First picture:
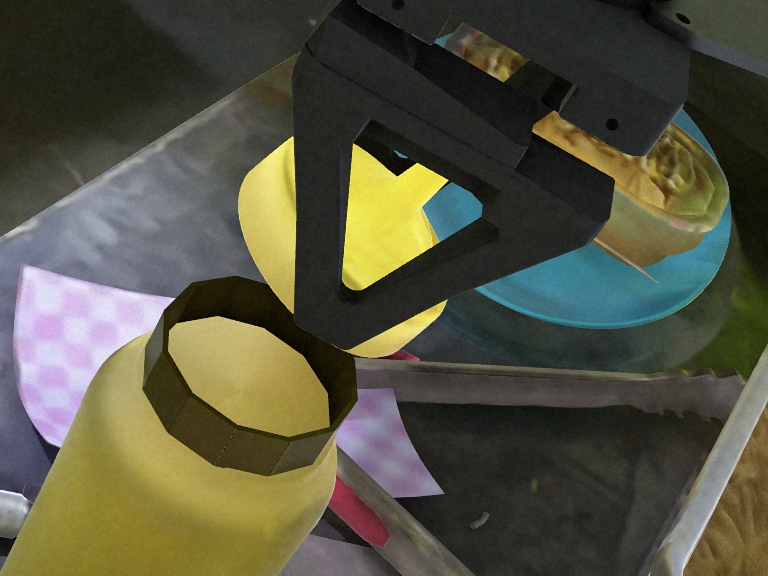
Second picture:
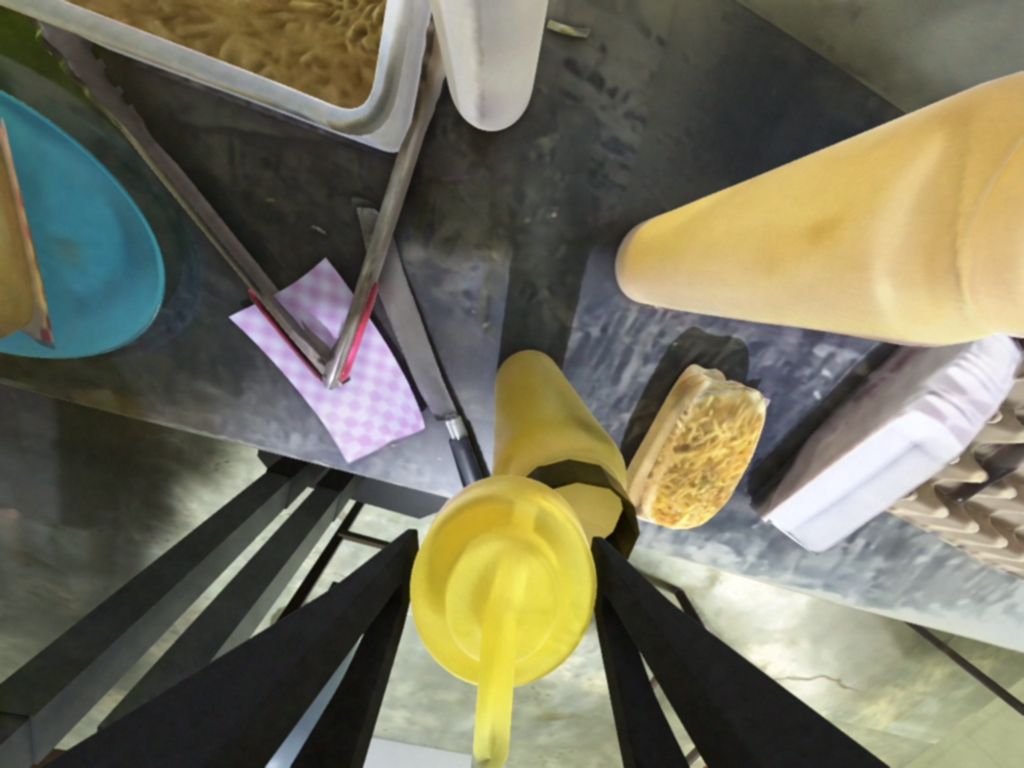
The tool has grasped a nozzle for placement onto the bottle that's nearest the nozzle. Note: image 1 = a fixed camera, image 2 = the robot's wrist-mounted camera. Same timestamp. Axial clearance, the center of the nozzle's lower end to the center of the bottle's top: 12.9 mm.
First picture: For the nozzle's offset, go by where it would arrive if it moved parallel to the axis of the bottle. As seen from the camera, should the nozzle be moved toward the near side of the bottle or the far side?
near

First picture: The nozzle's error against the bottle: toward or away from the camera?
Away

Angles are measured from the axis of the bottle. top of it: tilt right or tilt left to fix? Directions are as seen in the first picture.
left

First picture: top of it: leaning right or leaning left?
right
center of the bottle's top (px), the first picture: (261, 355)
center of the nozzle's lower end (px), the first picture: (325, 260)
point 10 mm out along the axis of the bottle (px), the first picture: (277, 328)
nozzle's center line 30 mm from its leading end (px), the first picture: (409, 191)
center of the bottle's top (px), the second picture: (574, 536)
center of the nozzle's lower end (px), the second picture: (504, 558)
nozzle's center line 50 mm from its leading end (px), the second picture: (493, 730)
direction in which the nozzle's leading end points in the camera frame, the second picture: [0.02, 0.00, 1.00]
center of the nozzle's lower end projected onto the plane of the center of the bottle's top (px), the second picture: (504, 529)
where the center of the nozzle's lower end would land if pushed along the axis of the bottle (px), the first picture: (304, 294)
